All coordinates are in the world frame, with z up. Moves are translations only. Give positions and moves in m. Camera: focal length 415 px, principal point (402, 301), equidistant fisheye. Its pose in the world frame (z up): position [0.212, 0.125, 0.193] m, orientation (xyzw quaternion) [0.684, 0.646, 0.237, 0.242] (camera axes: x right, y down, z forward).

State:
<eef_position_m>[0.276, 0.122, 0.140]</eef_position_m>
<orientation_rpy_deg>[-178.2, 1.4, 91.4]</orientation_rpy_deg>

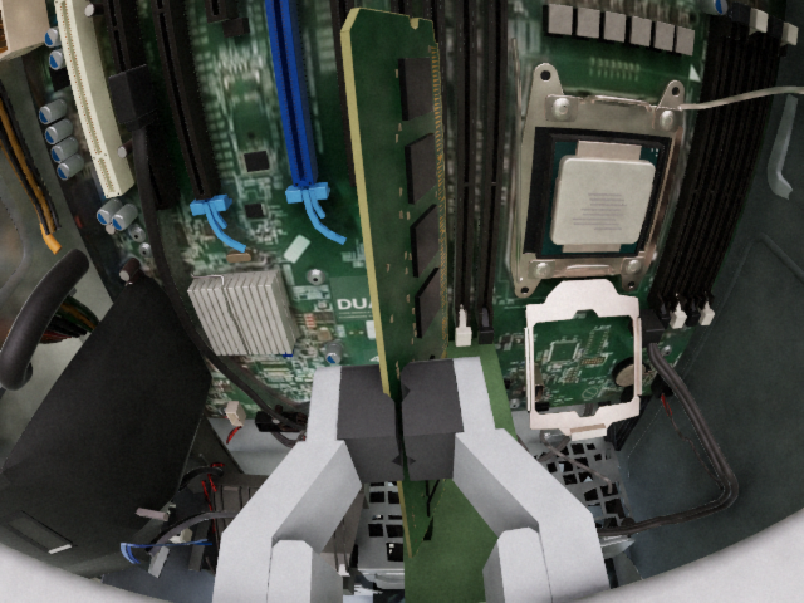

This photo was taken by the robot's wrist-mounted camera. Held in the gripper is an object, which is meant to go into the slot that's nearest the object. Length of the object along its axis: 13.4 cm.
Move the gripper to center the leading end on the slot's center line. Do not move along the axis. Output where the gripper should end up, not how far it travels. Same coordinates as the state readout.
[0.276, 0.121, 0.125]

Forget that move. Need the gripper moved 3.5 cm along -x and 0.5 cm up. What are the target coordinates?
[0.241, 0.122, 0.145]
